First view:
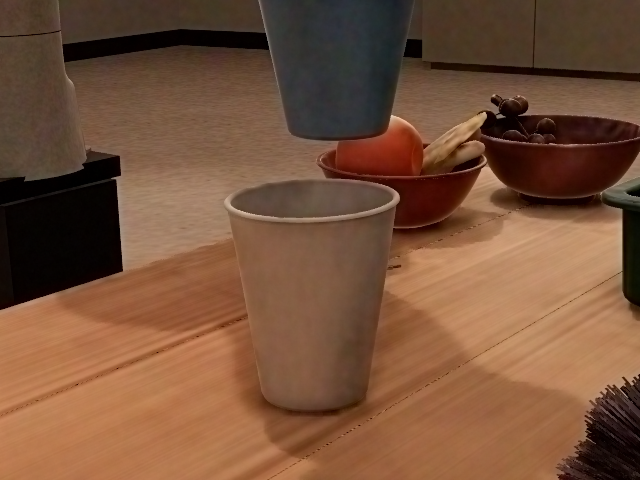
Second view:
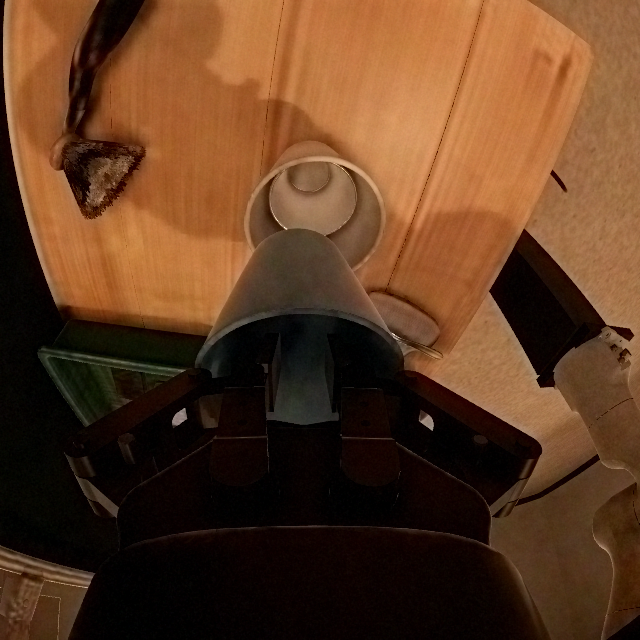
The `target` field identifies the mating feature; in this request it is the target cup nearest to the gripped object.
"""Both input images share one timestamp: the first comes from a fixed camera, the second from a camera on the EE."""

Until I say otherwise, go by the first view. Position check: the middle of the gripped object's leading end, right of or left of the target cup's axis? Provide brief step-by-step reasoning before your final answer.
Leading end at (338, 133), target cup at (312, 197)
Gap along the axis ≈ 34.4 mm
Pushed straight in, it lands at (338, 197)
Its miss has a component of 26.8 px right
Scale that way ≈ 1.89 px/mm
Offset = 26.8 / 1.89 = 14.2 mm
Answer: right

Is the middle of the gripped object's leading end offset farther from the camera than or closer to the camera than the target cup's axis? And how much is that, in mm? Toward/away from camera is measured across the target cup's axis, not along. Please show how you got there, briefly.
The first view: leading end at (338, 133), target cup at (312, 197)
The second view: leading end at (296, 266), target cup at (315, 226)
Let g be the gap along the axis, d the offset away from the first view's camera, and s the offset to the right in the first view
s ≈ 14.2 mm
In the first view it looks 33.2 mm out along the axis: 0.97 g + 0.24 d = 33.2
In the second view it looks 20.8 mm out along the axis: 0.47 g + 0.81 d + 0.36 s = 20.8
Solving: g = 34.4 mm, d = -0.6 mm
Answer: 0.6 mm closer
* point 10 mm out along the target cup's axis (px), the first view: (311, 179)
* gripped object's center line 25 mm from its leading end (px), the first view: (337, 85)
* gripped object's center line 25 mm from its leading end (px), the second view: (297, 295)
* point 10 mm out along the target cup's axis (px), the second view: (316, 234)
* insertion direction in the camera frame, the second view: [-0.06, -0.70, 0.71]
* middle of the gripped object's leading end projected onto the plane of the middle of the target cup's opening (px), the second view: (296, 236)
